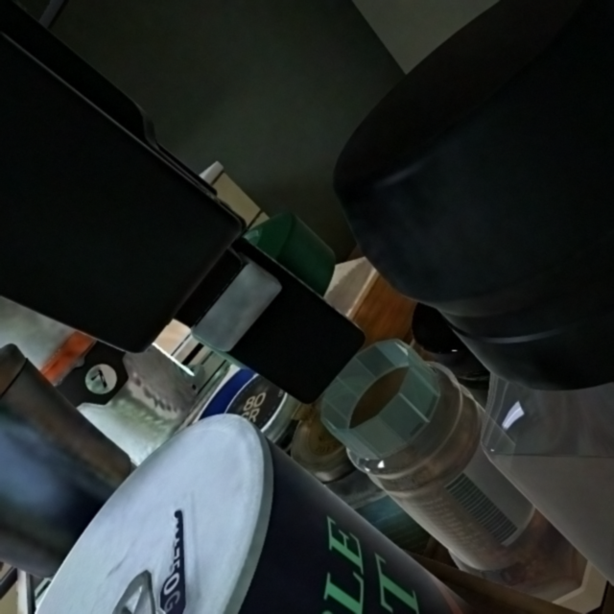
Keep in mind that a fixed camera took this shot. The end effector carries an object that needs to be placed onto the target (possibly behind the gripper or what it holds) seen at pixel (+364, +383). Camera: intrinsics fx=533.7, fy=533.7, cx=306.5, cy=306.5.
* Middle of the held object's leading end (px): (283, 306)
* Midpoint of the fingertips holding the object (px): (314, 334)
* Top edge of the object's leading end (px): (330, 248)
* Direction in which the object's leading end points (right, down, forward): [0.72, 0.58, 0.37]
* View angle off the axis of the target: 58 degrees
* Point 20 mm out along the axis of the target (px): (319, 340)
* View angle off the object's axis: 71 degrees
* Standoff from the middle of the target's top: 35.0 mm
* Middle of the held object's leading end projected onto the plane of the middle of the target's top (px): (364, 384)
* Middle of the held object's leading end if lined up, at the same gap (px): (283, 305)
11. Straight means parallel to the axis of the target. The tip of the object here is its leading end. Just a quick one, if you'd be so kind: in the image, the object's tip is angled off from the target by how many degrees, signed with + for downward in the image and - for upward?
-5°
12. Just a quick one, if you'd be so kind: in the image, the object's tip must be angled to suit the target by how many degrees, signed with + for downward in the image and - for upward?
+5°
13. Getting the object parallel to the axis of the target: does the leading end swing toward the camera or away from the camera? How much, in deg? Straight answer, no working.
0 degrees
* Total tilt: 5 degrees
